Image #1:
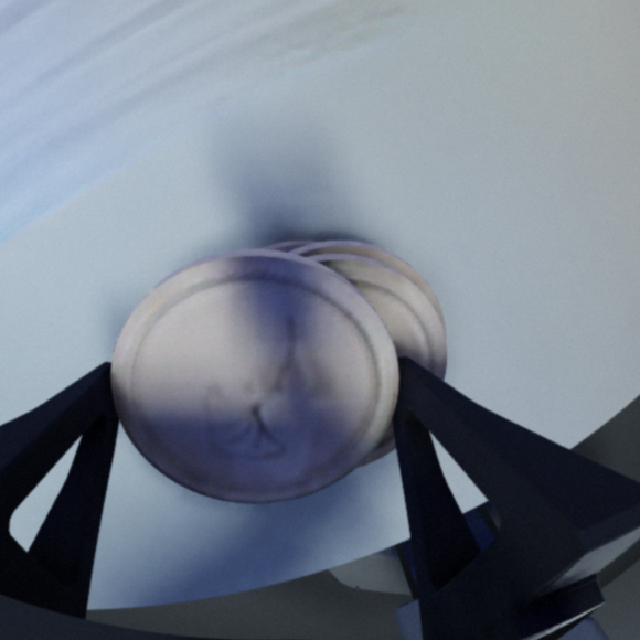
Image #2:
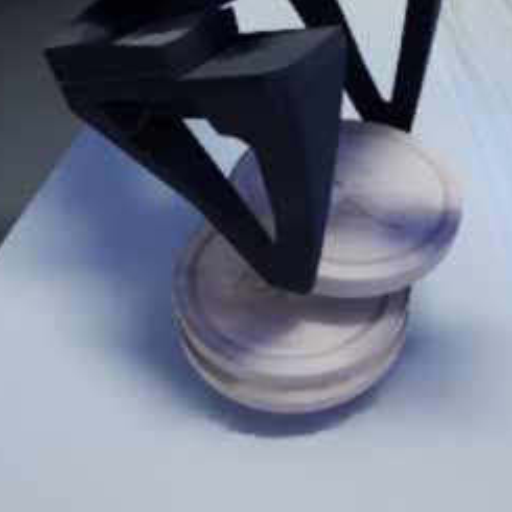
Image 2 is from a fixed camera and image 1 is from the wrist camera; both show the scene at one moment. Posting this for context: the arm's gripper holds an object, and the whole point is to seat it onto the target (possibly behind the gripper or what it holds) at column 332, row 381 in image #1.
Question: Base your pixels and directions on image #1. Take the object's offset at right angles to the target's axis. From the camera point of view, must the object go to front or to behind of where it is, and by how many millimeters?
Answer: To behind, 9.7 mm

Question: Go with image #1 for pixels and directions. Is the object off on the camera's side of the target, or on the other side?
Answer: the camera's side
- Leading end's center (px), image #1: [254, 385]
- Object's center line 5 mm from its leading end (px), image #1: [254, 394]
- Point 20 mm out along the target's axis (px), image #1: [345, 415]
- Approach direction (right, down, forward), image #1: [0.00, -0.17, 0.99]
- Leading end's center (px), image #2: [343, 204]
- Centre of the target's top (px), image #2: [293, 267]
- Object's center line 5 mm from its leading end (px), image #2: [345, 192]
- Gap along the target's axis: 10.8 mm
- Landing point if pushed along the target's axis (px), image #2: [341, 226]
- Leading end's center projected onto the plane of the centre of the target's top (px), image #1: [254, 368]
